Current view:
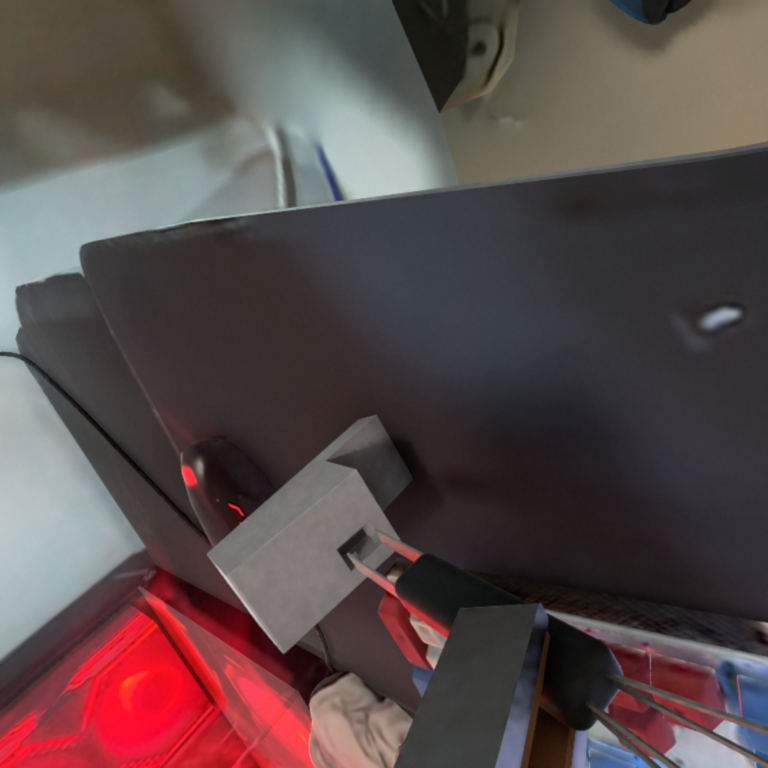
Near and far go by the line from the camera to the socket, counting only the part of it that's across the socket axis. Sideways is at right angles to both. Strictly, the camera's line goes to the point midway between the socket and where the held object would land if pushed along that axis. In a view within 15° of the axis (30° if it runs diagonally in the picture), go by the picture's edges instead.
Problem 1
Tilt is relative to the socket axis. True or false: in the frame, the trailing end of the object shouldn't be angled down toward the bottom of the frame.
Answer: True
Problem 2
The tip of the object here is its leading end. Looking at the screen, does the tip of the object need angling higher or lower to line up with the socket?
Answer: Lower
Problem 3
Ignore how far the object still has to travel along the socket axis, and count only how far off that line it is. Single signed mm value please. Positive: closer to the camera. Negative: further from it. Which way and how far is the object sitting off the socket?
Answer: 7.2
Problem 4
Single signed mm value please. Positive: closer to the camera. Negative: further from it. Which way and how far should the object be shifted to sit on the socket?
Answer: -7.2
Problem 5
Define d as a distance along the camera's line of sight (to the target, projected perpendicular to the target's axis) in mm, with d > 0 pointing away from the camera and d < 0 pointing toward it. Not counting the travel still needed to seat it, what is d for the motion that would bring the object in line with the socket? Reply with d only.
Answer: 7.2
